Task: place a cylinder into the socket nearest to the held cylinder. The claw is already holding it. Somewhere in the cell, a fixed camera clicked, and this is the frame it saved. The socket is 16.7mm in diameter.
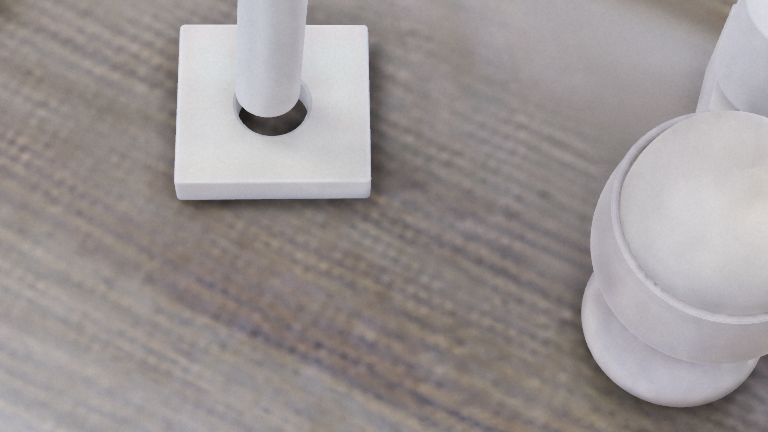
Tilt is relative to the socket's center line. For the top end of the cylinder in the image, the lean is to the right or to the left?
right
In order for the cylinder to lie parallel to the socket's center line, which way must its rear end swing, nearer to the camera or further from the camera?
Nearer
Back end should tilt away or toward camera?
toward
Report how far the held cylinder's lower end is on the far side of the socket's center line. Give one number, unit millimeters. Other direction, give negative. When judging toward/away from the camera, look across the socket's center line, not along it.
-2.0
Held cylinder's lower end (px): (267, 91)
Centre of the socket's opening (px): (272, 102)
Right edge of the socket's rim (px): (309, 100)
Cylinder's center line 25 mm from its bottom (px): (269, 26)
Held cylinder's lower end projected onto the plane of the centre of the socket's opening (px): (268, 110)
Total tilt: 5°
